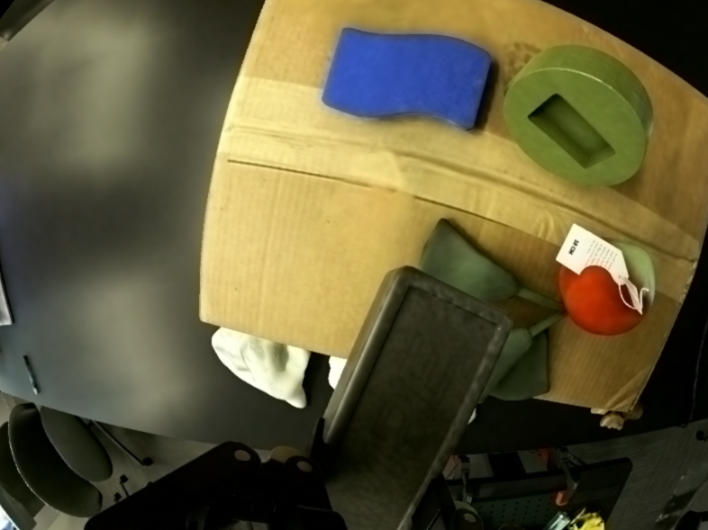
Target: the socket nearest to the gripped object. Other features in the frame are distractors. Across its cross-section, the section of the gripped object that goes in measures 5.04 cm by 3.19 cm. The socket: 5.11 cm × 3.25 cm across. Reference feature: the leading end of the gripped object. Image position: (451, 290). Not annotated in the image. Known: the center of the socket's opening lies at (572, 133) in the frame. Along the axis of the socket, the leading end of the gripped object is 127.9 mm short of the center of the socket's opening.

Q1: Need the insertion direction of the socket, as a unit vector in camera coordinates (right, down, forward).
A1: [0.52, -0.85, 0.13]

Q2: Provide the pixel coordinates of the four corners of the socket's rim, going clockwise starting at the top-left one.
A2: (526, 117), (556, 91), (619, 152), (584, 169)

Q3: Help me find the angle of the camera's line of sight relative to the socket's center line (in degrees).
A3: 43

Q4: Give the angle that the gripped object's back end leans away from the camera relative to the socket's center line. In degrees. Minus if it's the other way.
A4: +8

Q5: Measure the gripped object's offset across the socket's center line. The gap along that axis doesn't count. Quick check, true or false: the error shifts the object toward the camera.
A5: True

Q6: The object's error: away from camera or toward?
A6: Toward the camera.

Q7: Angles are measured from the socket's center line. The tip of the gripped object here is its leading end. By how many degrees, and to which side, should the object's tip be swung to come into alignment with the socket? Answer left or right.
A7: 7 degrees, right
